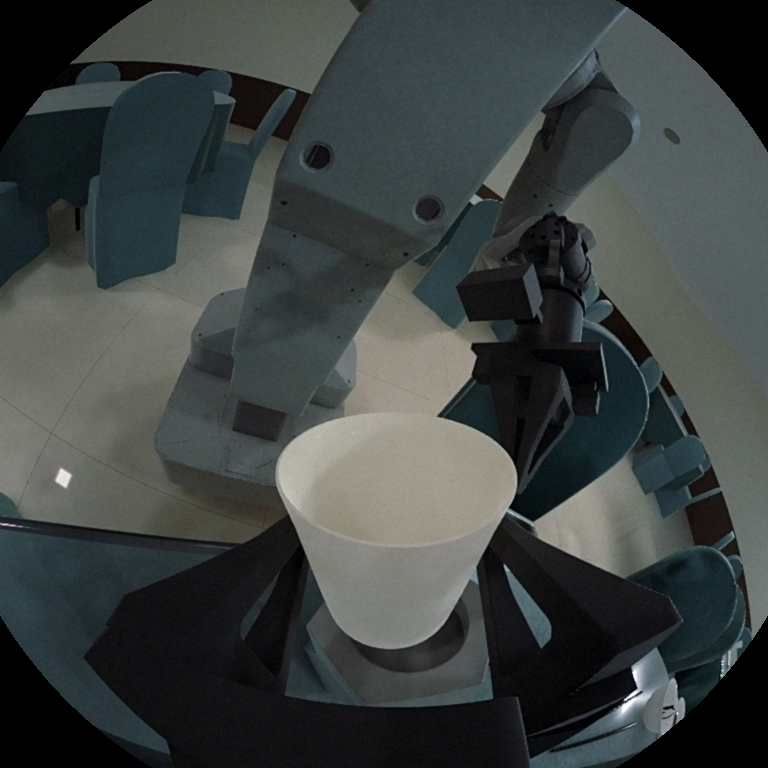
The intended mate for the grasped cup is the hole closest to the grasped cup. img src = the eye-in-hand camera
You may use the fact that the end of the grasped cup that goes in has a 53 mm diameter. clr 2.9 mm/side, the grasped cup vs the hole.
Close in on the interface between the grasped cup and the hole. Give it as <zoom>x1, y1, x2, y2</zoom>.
<zoom>210, 300, 590, 680</zoom>
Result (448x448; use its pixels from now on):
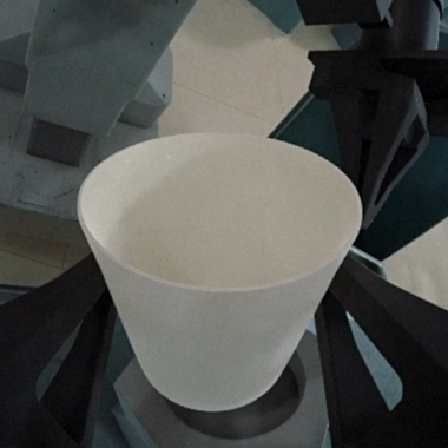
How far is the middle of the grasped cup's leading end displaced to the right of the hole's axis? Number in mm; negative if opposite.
-9.0
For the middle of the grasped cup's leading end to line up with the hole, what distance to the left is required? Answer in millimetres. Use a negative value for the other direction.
-9.0
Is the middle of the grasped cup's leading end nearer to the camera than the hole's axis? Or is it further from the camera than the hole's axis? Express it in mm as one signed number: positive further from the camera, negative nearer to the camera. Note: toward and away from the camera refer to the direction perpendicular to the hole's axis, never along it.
-4.0
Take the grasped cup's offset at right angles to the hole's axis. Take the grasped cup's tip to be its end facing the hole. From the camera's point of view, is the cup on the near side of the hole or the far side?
The near side.
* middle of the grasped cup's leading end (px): [212, 353]
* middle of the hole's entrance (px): [233, 376]
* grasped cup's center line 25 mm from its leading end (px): [214, 311]
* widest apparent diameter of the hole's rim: 145 px
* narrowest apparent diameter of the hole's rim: 116 px
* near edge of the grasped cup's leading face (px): [204, 412]
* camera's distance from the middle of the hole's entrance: 16.2 cm
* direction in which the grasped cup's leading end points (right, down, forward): [-0.02, 0.95, 0.30]
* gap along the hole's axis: 24.1 mm
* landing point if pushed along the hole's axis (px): [210, 382]
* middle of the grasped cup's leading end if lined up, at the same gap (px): [238, 346]
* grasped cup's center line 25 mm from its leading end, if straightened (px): [214, 312]
